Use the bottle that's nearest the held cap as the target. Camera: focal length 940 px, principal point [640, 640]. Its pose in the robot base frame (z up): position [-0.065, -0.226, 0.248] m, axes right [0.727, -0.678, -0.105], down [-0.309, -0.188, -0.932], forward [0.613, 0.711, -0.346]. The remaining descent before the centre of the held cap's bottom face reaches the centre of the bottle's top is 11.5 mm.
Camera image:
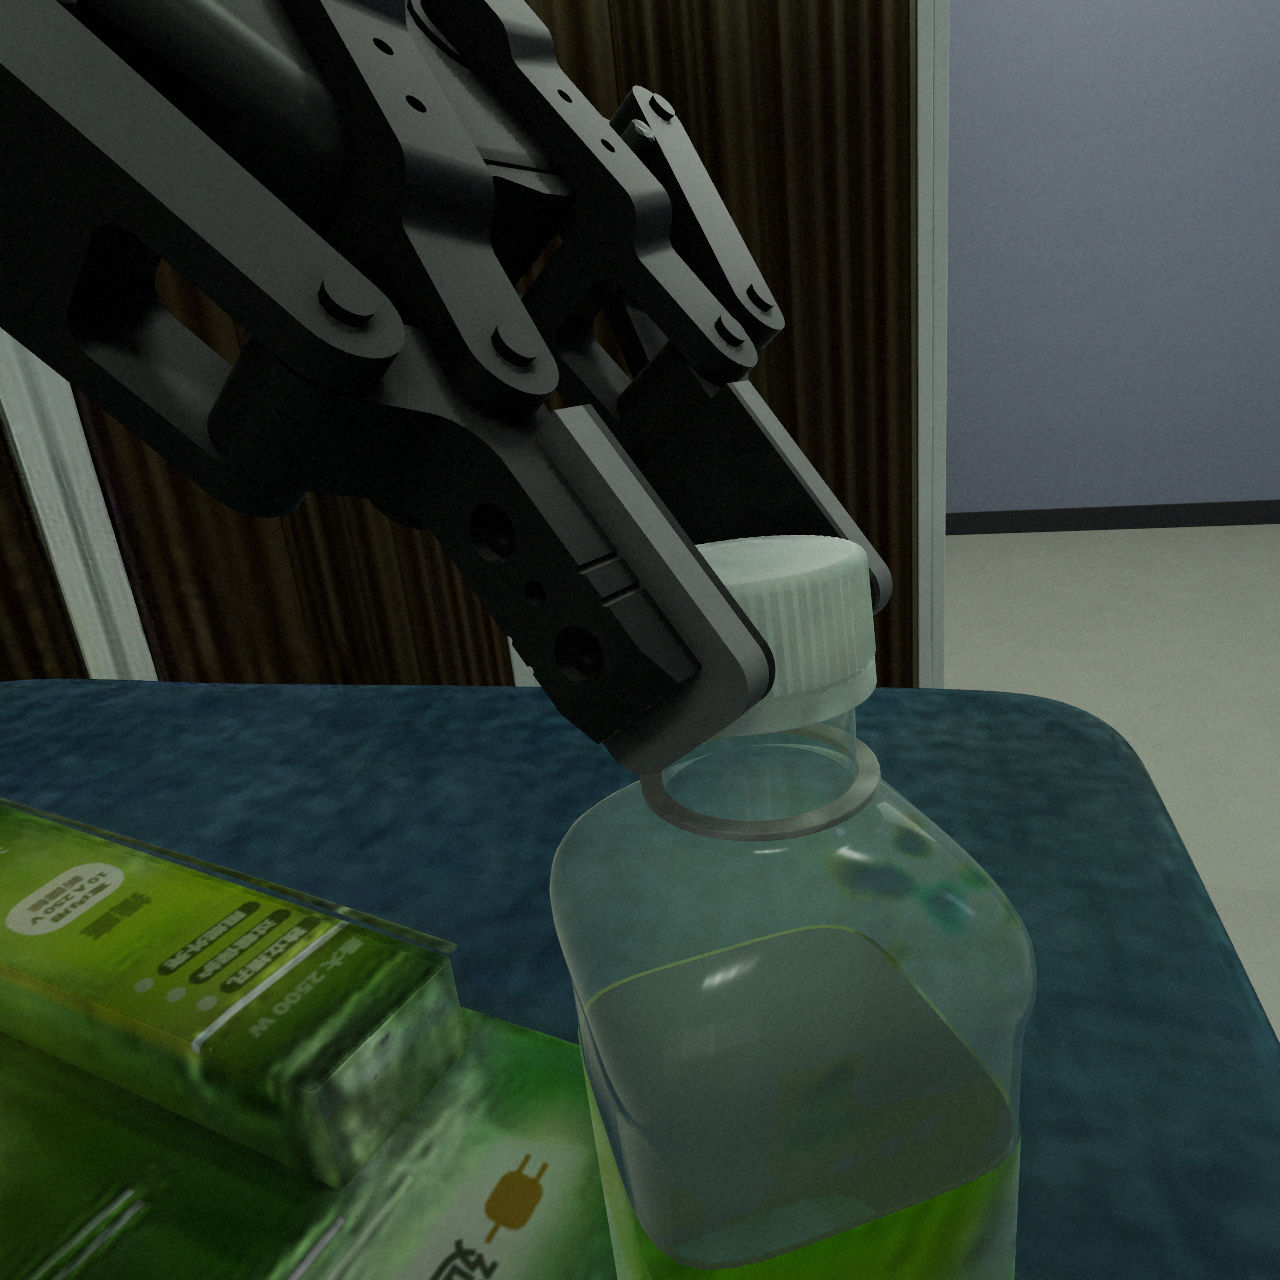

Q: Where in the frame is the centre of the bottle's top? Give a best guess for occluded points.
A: [758, 768]

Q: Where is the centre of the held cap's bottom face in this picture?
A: [750, 690]

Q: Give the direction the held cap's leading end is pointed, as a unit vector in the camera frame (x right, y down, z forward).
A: [0.14, 0.96, 0.26]

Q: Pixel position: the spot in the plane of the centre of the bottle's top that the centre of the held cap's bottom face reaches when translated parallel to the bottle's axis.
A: [756, 768]

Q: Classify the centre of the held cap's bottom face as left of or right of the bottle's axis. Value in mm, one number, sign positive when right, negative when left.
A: 0

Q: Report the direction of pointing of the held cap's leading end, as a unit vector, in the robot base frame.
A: [-0.04, -0.09, -1.00]

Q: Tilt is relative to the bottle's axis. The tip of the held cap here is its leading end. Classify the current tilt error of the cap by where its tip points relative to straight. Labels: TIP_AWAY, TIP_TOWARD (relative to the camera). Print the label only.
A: TIP_TOWARD

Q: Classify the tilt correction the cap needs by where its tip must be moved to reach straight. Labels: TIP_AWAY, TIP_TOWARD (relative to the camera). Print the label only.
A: TIP_AWAY

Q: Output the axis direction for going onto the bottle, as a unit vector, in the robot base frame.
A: [0.00, 0.00, -1.00]

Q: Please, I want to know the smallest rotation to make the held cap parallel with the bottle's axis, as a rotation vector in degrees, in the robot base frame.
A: [5, -2, 0]
